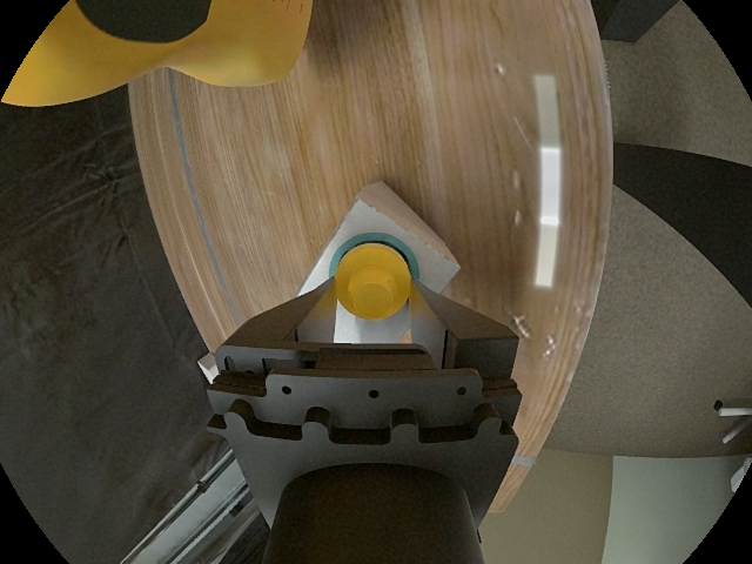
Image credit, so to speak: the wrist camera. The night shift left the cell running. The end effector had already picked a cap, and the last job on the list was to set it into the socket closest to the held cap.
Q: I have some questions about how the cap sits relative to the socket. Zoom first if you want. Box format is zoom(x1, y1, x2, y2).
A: zoom(320, 180, 470, 330)
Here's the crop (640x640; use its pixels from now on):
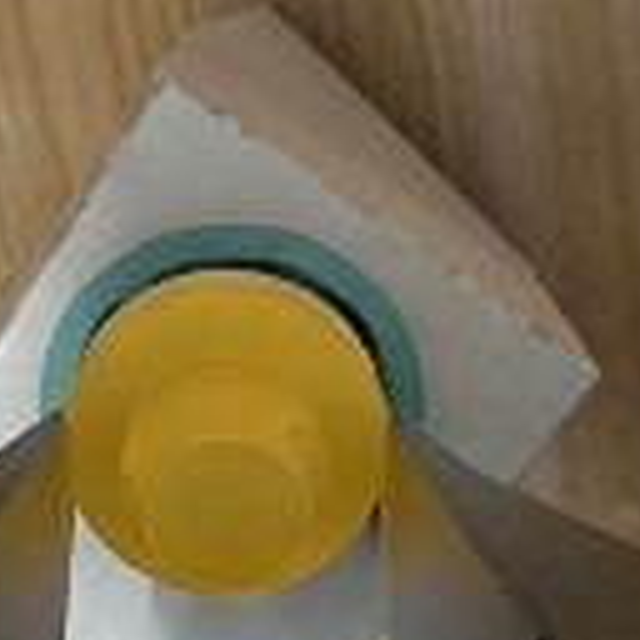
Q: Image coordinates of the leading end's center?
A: (226, 423)
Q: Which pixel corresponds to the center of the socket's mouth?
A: (231, 410)
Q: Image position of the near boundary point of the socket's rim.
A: (232, 255)
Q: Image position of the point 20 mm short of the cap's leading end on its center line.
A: (223, 480)
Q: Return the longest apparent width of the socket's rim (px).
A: 322
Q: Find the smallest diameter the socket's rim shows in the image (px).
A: 290
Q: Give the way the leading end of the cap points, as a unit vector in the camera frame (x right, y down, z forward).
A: [0.00, -0.33, 0.94]
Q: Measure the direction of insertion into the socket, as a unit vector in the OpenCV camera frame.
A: [-0.01, -0.44, 0.90]
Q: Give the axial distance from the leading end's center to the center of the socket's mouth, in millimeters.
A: 3
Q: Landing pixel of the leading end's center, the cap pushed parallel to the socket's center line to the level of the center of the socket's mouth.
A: (226, 412)
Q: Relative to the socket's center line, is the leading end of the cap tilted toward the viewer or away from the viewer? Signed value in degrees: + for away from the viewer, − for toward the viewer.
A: 6.5
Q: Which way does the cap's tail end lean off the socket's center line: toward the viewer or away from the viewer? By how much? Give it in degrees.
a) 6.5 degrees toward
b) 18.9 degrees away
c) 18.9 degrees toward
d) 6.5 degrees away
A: a
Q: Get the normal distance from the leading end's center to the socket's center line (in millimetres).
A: 1
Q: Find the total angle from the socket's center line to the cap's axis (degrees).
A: 6.6
